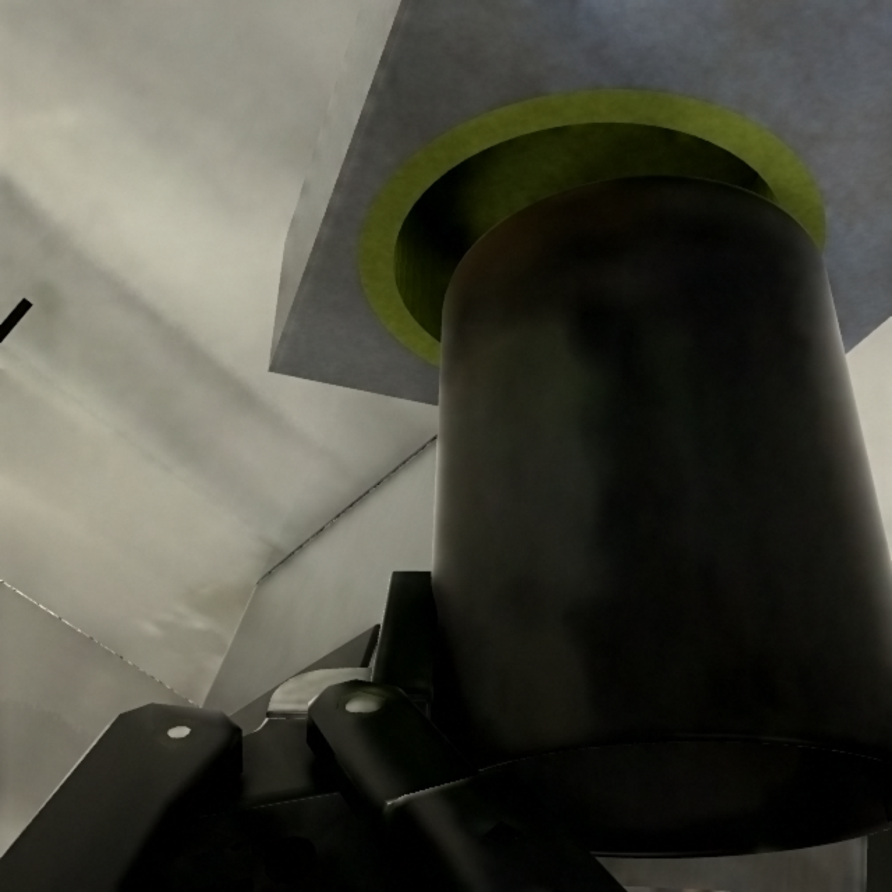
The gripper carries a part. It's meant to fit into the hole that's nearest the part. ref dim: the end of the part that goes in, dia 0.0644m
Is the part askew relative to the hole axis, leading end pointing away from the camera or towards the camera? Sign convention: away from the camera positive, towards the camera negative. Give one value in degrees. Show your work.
Leading end at (628, 305)
50 mm back along its center line: (652, 574)
If it were straight, that would be at (650, 578)
The difference has a component of 3.3 px towards the camera
At about 2.69 px/mm, that's 3.3 / 2.69 = 1.2 mm
Its back end leans asin(1.2 / 50) = 1° that way, so its leading end points away from the camera
Answer: 1
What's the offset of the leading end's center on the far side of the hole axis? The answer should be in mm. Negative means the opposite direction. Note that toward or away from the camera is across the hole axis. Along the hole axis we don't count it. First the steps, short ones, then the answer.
Leading end at (628, 305), hole at (586, 271)
Gap along the axis ≈ 3.4 mm
Pushed straight in, it lands at (627, 289)
Its miss has a component of 22.4 px away from the camera
Scale that way ≈ 3.72 px/mm
Offset = 22.4 / 3.72 = 6.0 mm
Answer: 6.0
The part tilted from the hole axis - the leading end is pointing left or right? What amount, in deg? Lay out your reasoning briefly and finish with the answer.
Leading end at (628, 305)
50 mm back along its center line: (652, 574)
If it were straight, that would be at (650, 578)
The difference has a component of 2.1 px right
At about 6.96 px/mm, that's 2.1 / 6.96 = 0.3 mm
Its back end leans asin(0.3 / 50) = 0° that way
Answer: 0 degrees
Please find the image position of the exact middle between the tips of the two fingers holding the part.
(637, 621)
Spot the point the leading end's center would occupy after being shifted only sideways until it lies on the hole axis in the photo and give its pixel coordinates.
(586, 287)
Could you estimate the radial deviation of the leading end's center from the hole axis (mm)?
9.0 mm
